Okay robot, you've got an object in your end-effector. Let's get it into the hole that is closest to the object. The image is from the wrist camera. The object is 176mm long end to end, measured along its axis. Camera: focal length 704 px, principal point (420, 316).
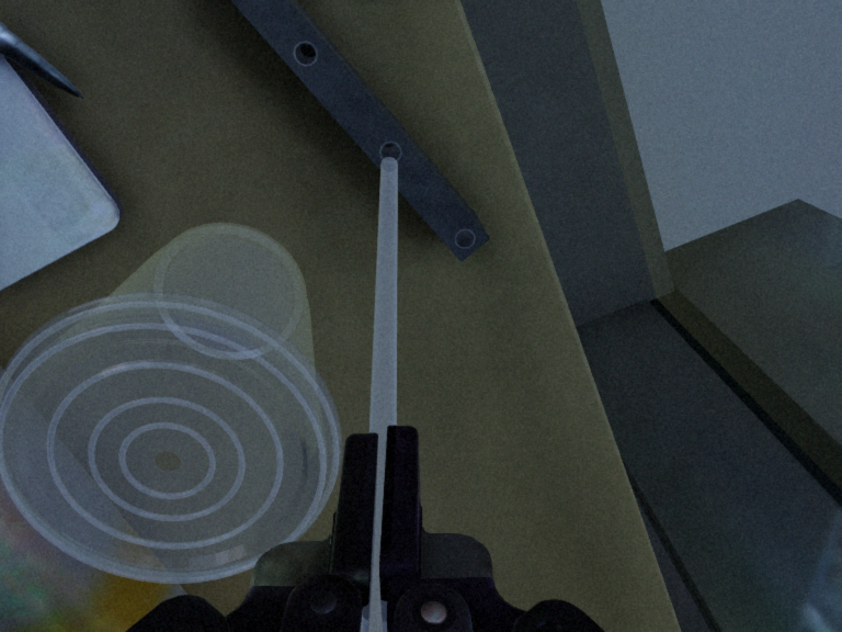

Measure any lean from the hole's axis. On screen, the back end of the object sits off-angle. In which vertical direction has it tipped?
Down
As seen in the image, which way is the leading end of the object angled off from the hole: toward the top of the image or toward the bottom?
top
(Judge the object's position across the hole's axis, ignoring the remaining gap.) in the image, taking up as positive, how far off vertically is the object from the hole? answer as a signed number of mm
-3.7 mm
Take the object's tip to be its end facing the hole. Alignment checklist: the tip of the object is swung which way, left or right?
right
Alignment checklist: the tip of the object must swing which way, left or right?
left
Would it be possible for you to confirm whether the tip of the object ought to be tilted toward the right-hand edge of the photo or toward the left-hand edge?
It ought to be tilted toward the left-hand edge.
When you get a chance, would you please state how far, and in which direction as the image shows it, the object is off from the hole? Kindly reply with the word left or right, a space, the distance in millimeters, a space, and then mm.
left 0.7 mm
